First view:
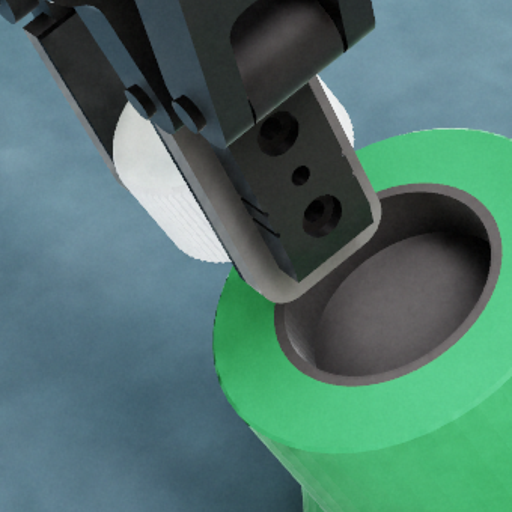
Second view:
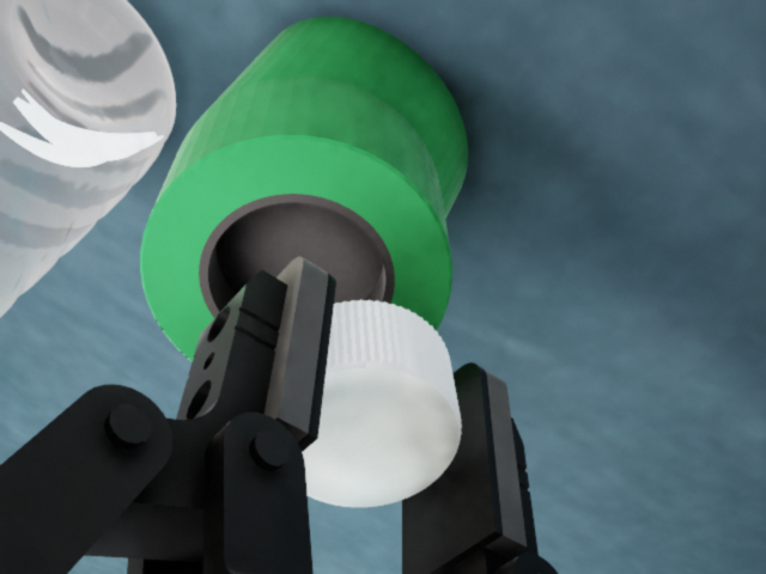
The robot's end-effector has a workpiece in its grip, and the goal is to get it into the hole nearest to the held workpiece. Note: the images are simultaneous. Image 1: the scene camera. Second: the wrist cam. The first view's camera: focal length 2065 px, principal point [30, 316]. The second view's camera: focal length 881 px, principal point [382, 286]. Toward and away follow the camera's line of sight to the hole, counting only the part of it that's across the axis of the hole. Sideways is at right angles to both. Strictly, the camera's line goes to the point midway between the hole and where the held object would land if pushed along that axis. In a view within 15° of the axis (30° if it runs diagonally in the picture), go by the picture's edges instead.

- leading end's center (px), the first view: [259, 177]
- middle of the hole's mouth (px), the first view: [384, 282]
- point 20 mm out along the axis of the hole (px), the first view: [328, 205]
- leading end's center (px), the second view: [359, 373]
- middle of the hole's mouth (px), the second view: [297, 281]
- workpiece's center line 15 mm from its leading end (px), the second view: [363, 431]
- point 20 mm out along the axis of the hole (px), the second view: [289, 341]
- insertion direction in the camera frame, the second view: [-0.02, -0.54, 0.84]
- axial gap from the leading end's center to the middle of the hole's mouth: 22 mm
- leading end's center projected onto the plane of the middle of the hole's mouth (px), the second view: [360, 306]
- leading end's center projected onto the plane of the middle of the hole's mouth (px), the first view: [322, 259]
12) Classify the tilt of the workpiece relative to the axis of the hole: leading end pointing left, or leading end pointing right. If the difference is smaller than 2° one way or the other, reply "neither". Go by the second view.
left
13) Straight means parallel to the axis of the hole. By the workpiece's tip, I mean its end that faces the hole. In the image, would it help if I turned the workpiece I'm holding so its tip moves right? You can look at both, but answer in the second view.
Yes
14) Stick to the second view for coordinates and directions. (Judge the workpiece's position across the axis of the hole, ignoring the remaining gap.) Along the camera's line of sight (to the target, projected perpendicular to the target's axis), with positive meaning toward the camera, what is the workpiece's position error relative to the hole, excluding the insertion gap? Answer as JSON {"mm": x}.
{"mm": -5}
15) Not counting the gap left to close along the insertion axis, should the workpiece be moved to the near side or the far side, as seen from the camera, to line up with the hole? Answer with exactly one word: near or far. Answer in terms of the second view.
near
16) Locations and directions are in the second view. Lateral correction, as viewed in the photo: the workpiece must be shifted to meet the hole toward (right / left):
Left
